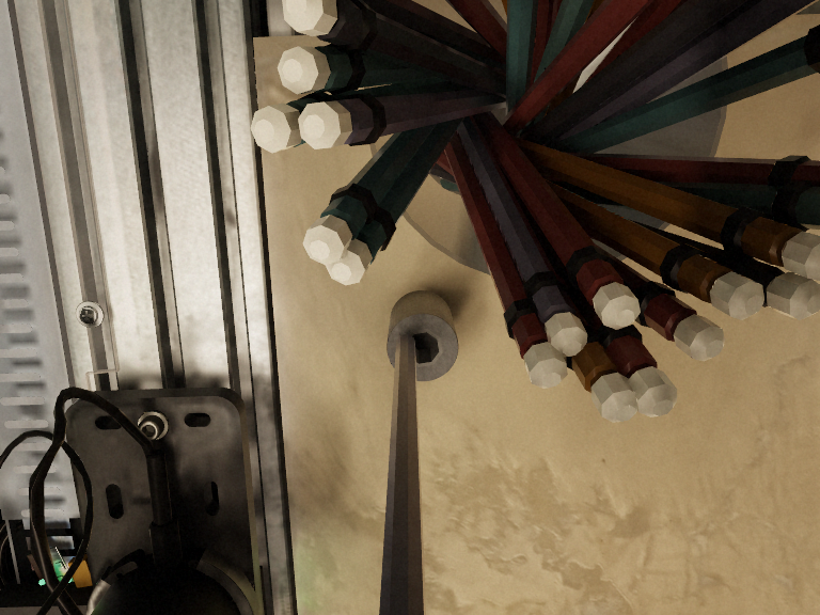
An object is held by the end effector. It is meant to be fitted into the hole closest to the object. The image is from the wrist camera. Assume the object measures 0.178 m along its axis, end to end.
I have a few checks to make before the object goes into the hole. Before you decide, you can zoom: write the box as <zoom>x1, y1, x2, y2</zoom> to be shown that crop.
<zoom>360, 270, 480, 390</zoom>
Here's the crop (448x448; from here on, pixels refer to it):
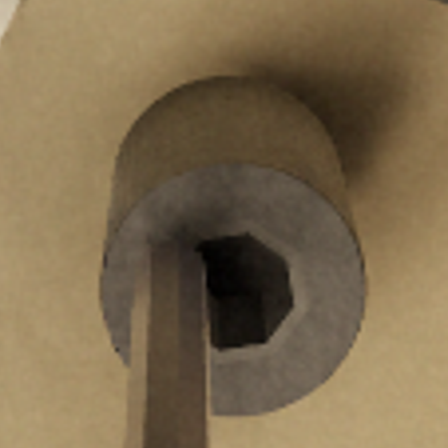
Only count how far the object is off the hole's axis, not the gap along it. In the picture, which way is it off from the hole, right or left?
left
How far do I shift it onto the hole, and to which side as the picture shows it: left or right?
6.2 mm to the right
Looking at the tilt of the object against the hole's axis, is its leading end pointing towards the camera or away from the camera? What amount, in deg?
Away, 1°
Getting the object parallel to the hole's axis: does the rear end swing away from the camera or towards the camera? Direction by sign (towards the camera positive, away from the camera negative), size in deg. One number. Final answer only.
-1
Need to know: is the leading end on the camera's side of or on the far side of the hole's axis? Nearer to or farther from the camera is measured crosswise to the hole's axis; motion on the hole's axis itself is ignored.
Camera's side
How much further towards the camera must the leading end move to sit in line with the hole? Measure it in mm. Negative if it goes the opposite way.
-3.0
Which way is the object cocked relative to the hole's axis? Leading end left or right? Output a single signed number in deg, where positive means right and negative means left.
0
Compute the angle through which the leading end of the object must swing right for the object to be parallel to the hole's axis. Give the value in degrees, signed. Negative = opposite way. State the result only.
0
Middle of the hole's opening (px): (233, 292)
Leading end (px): (170, 271)
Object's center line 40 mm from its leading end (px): (169, 406)
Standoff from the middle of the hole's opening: 2.4 mm
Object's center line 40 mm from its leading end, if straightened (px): (167, 410)
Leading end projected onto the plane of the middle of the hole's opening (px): (171, 264)
